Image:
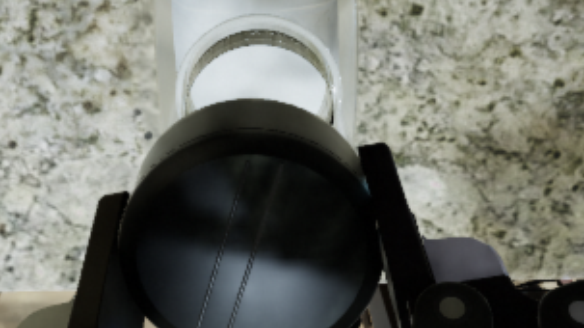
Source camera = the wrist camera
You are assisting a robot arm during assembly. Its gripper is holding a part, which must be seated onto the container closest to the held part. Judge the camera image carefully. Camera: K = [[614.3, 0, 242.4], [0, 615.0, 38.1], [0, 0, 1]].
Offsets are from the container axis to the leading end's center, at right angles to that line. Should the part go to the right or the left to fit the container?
It should go to the right.

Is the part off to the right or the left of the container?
It's off to the left.

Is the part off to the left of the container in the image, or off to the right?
It's off to the left.

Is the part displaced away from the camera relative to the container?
Yes

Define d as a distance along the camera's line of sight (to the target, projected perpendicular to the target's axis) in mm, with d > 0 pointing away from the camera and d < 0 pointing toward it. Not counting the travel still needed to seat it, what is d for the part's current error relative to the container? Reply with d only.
1

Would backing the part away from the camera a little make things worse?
Yes
